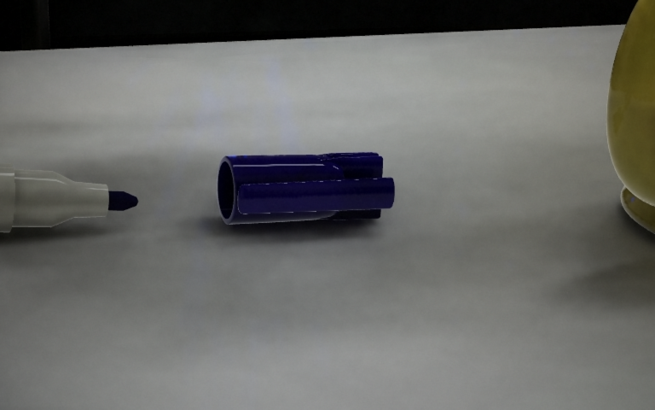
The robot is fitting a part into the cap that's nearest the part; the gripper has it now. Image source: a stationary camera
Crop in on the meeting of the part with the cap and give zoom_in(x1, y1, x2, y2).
zoom_in(0, 50, 290, 340)
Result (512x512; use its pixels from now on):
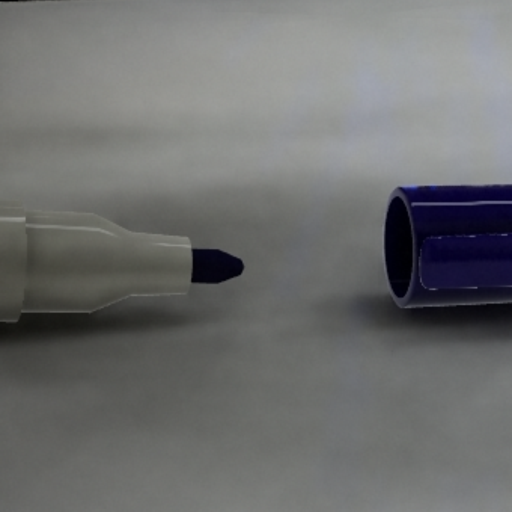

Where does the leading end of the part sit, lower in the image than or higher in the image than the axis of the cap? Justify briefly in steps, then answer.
Leading end at x=244, y=267, cap at x=398, y=247
Gap along the axis ≈ 20.2 mm
Pushed straight in, it lands at x=397, y=261
Its miss has a component of 14.4 px toward the bottom of the picture
Scale that way ≈ 7.71 px/mm
Offset = 14.4 / 7.71 = 1.9 mm
So: lower

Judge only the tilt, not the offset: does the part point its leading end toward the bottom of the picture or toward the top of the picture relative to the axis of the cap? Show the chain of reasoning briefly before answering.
Leading end at x=244, y=267
30 mm back along its center line: x=5, y=260
If it were straight, that would be at x=5, y=275
The difference has a component of 15.4 px toward the top of the picture
At about 8.14 px/mm, that's 15.4 / 8.14 = 1.9 mm
Its back end leans asin(1.9 / 30) = 4° that way, so its leading end points toward the bottom of the picture
So: down

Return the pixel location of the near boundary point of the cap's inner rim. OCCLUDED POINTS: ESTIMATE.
x=413, y=246

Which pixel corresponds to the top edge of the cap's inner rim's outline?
x=396, y=196

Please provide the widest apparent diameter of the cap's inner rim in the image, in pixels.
102 px

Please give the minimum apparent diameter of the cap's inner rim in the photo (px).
28 px

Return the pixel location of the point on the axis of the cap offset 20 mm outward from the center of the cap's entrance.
x=247, y=252

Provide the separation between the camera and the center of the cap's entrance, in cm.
32.3 cm

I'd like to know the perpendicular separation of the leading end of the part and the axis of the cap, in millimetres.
2.1 mm
